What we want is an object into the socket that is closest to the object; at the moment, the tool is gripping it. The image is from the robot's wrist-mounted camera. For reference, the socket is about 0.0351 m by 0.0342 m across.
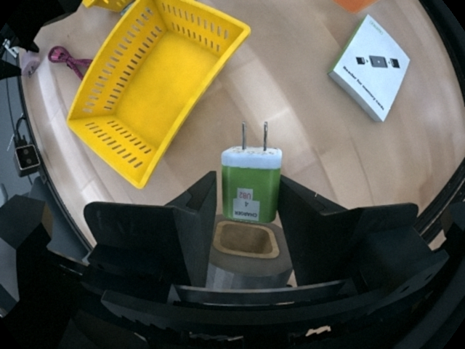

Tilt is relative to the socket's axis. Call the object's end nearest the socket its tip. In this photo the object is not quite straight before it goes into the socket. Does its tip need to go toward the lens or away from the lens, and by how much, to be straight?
Toward the lens, 5°
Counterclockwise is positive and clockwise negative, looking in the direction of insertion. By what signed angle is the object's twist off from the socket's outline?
-13°
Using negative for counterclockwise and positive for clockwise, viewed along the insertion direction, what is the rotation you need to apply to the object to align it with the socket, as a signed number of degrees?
-13°
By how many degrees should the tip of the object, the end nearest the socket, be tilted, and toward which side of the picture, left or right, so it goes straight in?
8° to the left
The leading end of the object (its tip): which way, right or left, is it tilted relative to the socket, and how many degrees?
Right, 8°
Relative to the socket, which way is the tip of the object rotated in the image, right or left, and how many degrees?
Right, 8 degrees
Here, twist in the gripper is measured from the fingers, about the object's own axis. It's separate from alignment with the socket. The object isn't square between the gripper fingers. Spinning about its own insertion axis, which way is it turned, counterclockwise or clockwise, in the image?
clockwise
